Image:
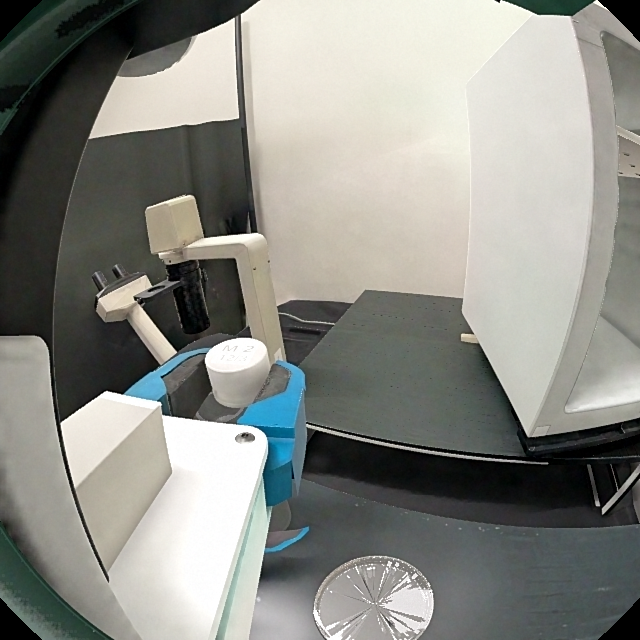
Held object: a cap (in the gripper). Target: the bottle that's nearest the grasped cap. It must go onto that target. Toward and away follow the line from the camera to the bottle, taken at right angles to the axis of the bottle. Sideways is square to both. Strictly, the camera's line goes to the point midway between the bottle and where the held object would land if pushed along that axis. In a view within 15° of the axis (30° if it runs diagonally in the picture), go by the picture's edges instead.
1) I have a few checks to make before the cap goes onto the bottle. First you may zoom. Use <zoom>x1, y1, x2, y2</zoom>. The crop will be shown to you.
<zoom>160, 330, 330, 500</zoom>
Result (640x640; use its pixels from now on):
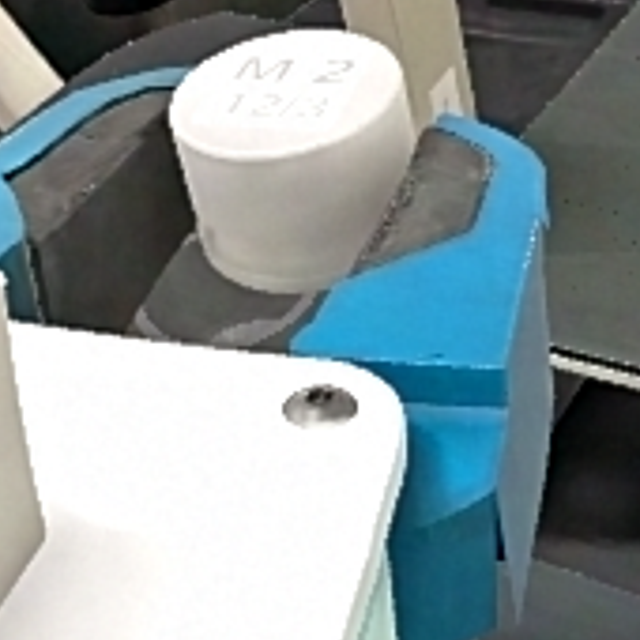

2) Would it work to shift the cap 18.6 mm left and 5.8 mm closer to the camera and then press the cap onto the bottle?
Yes. It's already straight, so go ahead.

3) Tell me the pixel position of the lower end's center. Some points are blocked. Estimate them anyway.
(314, 215)

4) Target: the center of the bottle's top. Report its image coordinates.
(225, 282)

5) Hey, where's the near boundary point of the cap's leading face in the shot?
(341, 286)

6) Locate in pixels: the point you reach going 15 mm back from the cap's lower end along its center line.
(297, 145)

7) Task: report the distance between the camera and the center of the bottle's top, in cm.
19.6 cm

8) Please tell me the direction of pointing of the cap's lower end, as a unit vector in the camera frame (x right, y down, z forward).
[0.05, 0.90, 0.43]

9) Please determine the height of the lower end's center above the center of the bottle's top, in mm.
4.6

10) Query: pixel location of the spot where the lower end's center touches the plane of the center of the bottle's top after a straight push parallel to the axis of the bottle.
(319, 235)

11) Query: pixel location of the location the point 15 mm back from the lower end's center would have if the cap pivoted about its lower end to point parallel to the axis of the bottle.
(296, 145)

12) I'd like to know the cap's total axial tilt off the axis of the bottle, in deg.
1
